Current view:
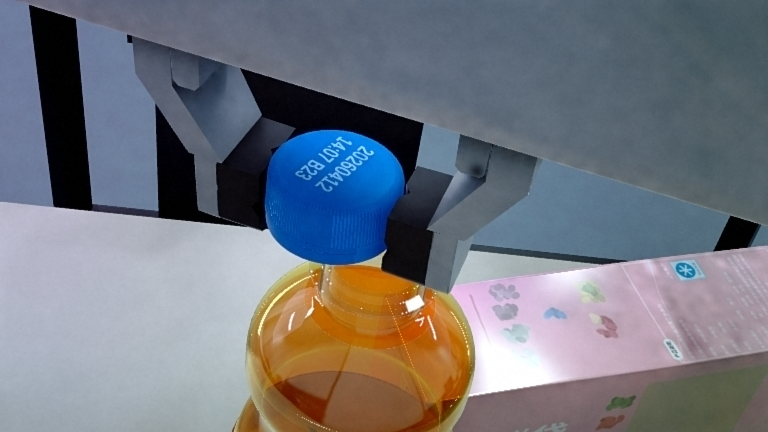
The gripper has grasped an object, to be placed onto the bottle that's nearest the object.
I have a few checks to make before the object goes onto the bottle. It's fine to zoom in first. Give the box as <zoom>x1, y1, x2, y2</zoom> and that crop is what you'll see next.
<zoom>130, 12, 550, 432</zoom>
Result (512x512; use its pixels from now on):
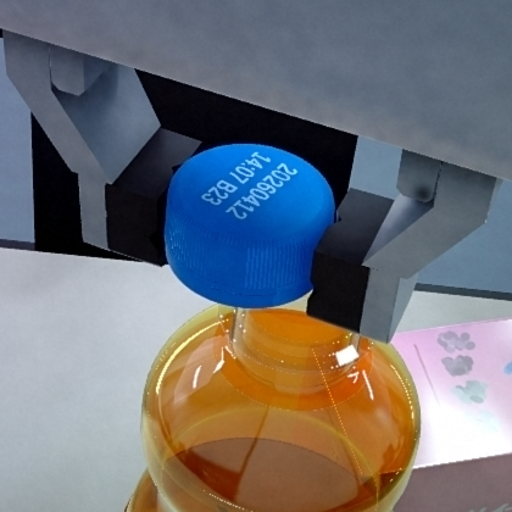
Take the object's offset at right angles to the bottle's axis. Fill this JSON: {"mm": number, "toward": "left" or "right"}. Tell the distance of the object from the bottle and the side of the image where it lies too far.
{"mm": 11.1, "toward": "left"}
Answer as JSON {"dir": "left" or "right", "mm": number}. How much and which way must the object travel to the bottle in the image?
{"dir": "right", "mm": 11.1}
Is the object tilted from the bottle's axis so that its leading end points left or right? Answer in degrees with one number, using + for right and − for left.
1.2
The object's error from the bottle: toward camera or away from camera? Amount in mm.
Toward camera, 12.8 mm.
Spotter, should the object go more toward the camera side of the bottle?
No
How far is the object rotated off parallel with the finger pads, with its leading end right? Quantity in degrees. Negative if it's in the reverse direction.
-0.6
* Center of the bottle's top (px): [301, 300]
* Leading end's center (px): [247, 253]
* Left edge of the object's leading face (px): [166, 243]
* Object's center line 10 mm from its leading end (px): [251, 209]
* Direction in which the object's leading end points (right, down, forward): [-0.11, 0.75, 0.66]
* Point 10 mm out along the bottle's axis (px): [308, 261]
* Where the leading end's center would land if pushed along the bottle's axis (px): [236, 338]
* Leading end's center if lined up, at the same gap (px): [316, 216]
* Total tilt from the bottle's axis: 1.3°
